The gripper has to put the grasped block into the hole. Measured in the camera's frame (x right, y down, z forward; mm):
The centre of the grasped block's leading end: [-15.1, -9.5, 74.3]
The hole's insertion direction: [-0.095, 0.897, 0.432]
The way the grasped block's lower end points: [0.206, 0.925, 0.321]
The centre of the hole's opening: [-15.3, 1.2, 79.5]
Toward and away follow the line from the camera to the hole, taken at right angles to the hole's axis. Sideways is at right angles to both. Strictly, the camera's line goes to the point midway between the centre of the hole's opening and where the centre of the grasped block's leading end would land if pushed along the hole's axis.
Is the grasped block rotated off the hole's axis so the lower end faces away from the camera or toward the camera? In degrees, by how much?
10° toward
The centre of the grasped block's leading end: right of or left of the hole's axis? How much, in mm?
0.9 mm left
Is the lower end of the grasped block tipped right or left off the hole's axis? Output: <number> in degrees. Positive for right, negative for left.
16
